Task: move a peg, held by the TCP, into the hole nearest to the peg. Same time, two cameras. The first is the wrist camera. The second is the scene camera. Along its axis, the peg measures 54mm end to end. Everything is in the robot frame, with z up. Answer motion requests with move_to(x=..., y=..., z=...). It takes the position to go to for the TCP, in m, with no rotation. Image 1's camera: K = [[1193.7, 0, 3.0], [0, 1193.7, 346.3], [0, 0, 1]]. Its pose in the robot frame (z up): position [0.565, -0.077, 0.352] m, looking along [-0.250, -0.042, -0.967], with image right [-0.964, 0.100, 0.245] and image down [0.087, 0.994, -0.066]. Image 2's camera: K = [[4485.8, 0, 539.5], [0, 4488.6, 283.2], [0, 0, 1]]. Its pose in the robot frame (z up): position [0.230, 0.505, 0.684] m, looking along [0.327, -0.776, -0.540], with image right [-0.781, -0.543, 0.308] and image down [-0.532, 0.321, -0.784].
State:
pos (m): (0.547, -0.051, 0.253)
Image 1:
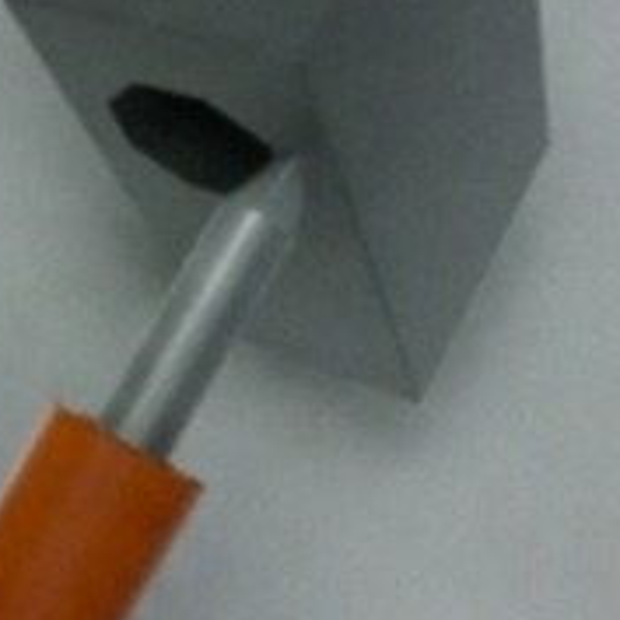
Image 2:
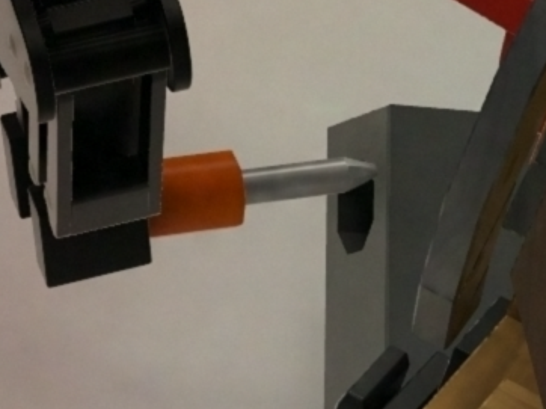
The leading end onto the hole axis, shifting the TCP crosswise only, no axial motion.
move_to(x=0.551, y=-0.054, z=0.242)
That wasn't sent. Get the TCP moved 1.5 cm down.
move_to(x=0.547, y=-0.051, z=0.238)
